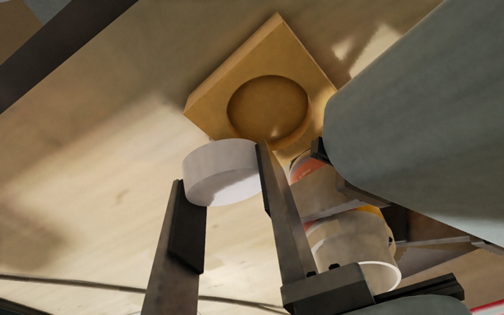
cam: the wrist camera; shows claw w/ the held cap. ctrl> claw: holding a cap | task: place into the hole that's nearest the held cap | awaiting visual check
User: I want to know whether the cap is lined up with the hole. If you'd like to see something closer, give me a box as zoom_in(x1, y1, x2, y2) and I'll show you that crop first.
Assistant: zoom_in(100, 0, 370, 270)
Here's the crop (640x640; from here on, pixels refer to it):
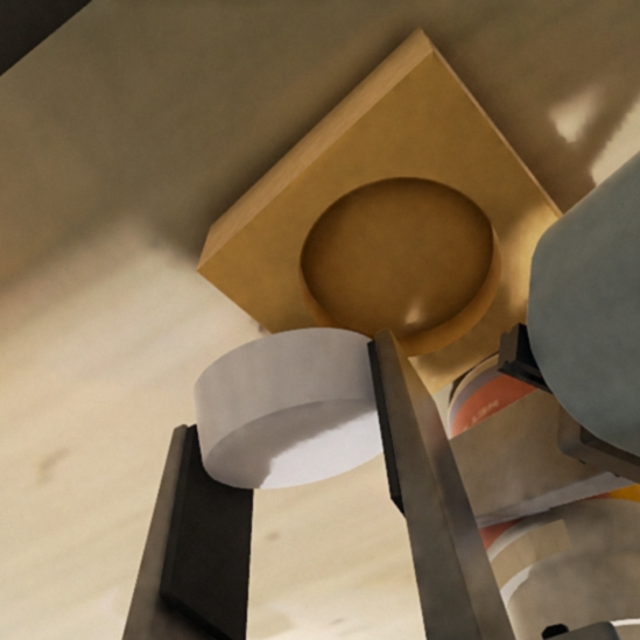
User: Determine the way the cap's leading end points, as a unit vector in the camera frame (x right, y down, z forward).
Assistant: [-0.25, -0.85, 0.46]
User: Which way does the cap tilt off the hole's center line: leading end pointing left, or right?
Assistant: Left
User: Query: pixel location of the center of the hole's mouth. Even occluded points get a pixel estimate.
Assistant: (400, 275)
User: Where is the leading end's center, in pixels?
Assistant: (291, 383)
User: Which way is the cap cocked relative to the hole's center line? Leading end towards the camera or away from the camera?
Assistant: Towards
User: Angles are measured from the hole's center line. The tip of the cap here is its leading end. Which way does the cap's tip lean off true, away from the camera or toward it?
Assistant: Toward
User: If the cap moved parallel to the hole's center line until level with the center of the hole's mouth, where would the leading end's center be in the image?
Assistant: (293, 350)
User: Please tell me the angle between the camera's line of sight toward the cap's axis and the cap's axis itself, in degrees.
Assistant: 62
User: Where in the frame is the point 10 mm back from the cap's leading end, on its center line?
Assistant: (299, 416)
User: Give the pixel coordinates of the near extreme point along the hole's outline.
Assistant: (402, 177)
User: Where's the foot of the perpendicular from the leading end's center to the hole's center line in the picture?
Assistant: (405, 306)
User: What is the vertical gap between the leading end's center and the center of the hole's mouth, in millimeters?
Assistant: 16
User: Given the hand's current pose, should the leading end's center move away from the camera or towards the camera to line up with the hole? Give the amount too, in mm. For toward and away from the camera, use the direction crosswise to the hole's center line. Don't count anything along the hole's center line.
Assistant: 23 mm towards
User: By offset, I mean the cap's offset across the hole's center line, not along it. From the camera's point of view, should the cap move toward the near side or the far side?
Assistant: Toward the near side.
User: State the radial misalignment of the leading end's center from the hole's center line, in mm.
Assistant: 38
